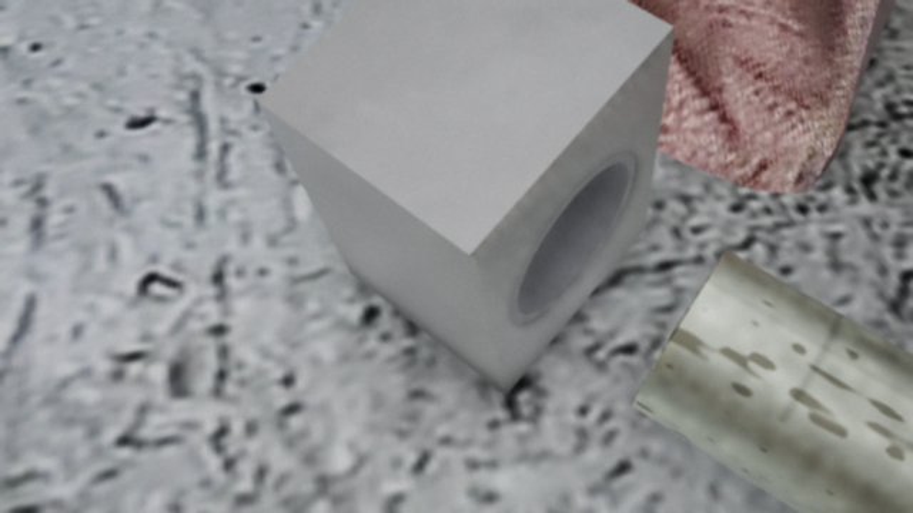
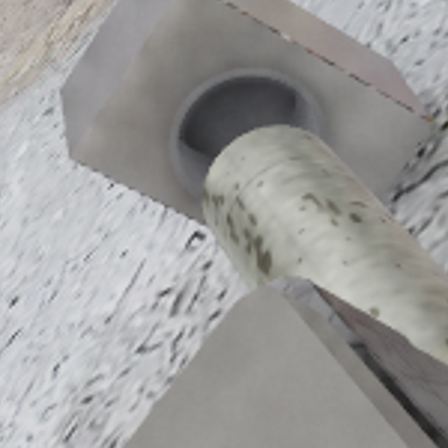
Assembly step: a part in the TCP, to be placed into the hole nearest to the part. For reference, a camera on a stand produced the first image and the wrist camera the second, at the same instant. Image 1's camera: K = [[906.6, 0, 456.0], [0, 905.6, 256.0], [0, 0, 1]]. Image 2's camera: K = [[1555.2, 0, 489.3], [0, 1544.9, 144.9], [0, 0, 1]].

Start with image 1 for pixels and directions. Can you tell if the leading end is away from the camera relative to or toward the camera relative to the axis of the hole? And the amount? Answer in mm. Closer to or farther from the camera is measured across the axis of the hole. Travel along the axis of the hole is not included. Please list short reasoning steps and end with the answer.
Image 1: leading end at (678, 327), hole at (574, 240)
Image 2: leading end at (273, 192), hole at (248, 141)
Let g be the gap along the axis, d the offset away from image 1's camera, and s the offset downward in image 1
s ≈ 2.5 mm
In image 1 it looks 25.1 mm out along the axis: 0.96 g + 0.27 d = 25.1
In image 2 it looks 0.7 mm across the axis (right is positive): 0.85 d - 0.53 s = 0.7
Solving: g = 25.5 mm, d = 2.4 mm
Answer: 2.4 mm away
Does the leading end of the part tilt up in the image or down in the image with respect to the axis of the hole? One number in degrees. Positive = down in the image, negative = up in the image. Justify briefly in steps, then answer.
Leading end at (678, 327)
30 mm back along its center line: (827, 417)
If it were straight, that would be at (822, 426)
The difference has a component of 10.7 px up in the image
At about 5.69 px/mm, that's 10.7 / 5.69 = 1.9 mm
Its rear end leans asin(1.9 / 30) = 4° that way, so its leading end points down in the image
Answer: 4
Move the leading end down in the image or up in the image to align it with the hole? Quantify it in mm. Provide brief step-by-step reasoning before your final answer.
Leading end at (678, 327), hole at (574, 240)
Gap along the axis ≈ 25.4 mm
Pushed straight in, it lands at (570, 252)
Its miss has a component of 12.7 px down in the image
Scale that way ≈ 5.13 px/mm
Offset = 12.7 / 5.13 = 2.5 mm
Answer: 2.5 mm up
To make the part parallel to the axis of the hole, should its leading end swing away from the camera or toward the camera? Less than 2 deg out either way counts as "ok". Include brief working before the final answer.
If it were straight, the part would be seen about 83° from end-on
It's seen about 89° from end-on
Its rear end leans 89 - 83 = 6° away from the camera, so its leading end points toward the camera
Answer: Away
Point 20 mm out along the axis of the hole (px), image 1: (660, 299)
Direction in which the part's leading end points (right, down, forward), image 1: [-0.82, -0.51, 0.26]
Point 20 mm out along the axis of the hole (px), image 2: (261, 173)
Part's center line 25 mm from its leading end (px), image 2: (304, 233)
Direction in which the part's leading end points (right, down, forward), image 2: [-0.40, -0.33, 0.85]
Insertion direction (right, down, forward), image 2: [-0.29, -0.38, 0.88]
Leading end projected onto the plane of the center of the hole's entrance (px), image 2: (256, 152)
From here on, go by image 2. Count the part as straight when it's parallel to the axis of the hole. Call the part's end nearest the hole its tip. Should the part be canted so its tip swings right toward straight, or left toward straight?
Right
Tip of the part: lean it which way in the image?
Right
